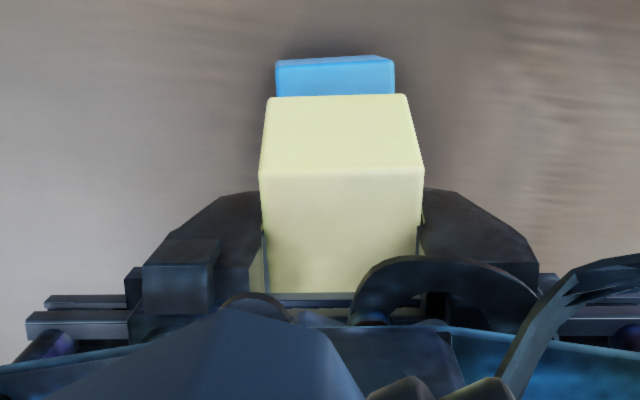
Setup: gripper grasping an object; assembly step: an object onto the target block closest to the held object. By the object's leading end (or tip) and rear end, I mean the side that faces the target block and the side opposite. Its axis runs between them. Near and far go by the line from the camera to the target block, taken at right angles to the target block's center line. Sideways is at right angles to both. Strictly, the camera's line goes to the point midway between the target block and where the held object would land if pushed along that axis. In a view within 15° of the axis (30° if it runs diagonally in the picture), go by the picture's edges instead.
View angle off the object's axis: 36.9°
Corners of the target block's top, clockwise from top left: (273, 65), (396, 58), (401, 291), (290, 299)

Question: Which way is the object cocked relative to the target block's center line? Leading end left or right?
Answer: Right

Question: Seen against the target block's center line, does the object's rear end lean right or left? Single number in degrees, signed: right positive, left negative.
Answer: -10.1

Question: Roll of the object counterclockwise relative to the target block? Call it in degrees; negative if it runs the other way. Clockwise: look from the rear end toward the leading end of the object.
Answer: -0.7

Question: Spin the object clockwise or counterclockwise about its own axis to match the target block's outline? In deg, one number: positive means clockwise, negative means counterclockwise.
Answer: -0.7
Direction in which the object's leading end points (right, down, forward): [-0.01, -0.59, 0.81]
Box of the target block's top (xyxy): [273, 58, 401, 299]

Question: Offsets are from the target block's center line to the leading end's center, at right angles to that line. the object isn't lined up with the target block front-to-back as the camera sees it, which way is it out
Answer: back, away from the camera
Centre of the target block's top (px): (340, 184)

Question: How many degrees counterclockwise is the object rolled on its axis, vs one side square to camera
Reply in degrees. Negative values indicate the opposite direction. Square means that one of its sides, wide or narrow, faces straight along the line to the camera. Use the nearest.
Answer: -1.7
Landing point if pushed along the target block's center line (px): (333, 196)

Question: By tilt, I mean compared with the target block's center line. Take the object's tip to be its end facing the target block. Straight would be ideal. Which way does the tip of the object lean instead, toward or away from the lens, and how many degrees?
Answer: Toward the lens, 18.7°
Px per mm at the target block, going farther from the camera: 3.8
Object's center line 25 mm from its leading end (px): (341, 284)
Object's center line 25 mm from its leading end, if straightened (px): (349, 245)
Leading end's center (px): (338, 211)
